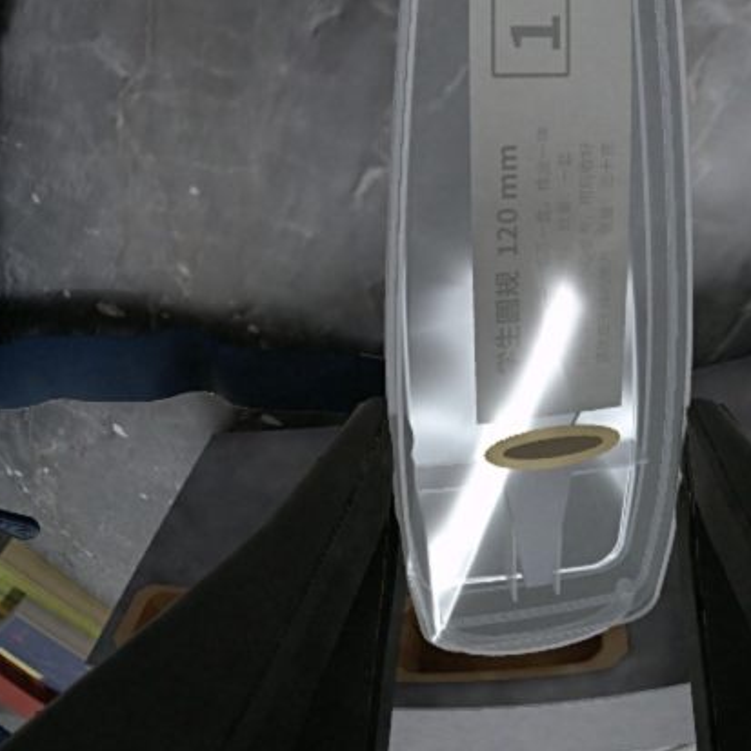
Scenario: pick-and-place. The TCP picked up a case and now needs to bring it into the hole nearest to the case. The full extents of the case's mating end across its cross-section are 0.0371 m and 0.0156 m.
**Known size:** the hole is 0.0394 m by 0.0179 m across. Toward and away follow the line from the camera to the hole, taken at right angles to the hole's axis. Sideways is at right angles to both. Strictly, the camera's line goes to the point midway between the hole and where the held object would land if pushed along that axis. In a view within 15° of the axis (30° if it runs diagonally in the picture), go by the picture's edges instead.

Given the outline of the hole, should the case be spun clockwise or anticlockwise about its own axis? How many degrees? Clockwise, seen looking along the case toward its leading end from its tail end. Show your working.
Across its leading end, its midline runs from (480, 654) to (589, 636)
Matched to the hole, that would run from (479, 644) to (592, 646)
So it's rolled about 15° anticlockwise
=> 15 degrees clockwise
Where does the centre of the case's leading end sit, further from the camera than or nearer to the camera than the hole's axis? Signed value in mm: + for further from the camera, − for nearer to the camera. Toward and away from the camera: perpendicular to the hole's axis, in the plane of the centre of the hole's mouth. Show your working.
Leading end at (536, 646), hole at (497, 632)
Gap along the axis ≈ 2.7 mm
Pushed straight in, it lands at (539, 652)
Its miss has a component of 34.5 px nearer to the camera
Scale that way ≈ 4.17 px/mm
Offset = 34.5 / 4.17 = 8.3 mm
=> -8.3
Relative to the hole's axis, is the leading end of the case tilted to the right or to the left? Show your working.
Leading end at (536, 646)
50 mm back along its center line: (538, 427)
If it were straight, that would be at (457, 470)
The difference has a component of 94.4 px to the right
At about 7.05 px/mm, that's 94.4 / 7.05 = 13.4 mm
Its tail end leans asin(13.4 / 50) = 16° that way, so its leading end points to the left
=> left
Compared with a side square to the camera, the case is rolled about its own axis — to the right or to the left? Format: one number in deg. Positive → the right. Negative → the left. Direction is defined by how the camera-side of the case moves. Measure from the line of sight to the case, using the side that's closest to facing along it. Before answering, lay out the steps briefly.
Across its leading end, its midline runs from (480, 654) to (589, 636)
Square to the camera, that would run from (479, 644) to (592, 645)
So it's rolled about 14° to the right
=> 14
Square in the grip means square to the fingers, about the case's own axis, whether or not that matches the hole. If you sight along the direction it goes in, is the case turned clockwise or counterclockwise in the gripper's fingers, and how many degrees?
Counterclockwise, 14 degrees
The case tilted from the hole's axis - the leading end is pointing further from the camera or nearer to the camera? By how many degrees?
5 degrees nearer
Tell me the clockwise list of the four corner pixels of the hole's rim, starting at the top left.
(406, 603), (597, 585), (603, 660), (393, 673)
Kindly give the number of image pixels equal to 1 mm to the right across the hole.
5.2
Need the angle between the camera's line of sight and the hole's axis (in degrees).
34
